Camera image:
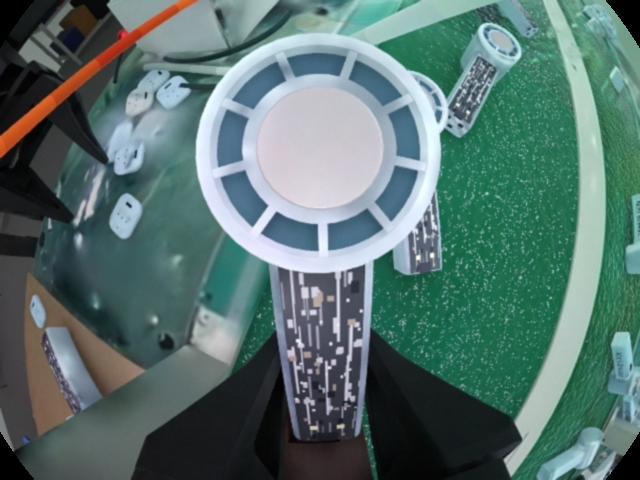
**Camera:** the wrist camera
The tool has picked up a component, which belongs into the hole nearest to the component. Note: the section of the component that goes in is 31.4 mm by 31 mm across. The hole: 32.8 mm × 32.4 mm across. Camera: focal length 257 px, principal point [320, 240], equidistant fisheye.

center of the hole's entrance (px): [312, 418]
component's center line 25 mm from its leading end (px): [324, 383]
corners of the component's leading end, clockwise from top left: [295, 395], [353, 392], [361, 438], [293, 441]
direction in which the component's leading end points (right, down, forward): [0.03, 0.97, 0.24]
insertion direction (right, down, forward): [0.01, 0.98, 0.22]
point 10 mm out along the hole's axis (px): [312, 407]
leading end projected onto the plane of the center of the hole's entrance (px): [326, 421]

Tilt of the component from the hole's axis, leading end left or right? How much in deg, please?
1° right

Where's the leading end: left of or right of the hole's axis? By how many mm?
6.6 mm right

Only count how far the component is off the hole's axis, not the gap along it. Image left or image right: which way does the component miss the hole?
Image right

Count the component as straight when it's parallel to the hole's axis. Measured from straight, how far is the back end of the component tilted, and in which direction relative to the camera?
2°, toward the camera

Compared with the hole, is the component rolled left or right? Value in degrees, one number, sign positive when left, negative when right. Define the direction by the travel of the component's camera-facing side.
0
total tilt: 2°
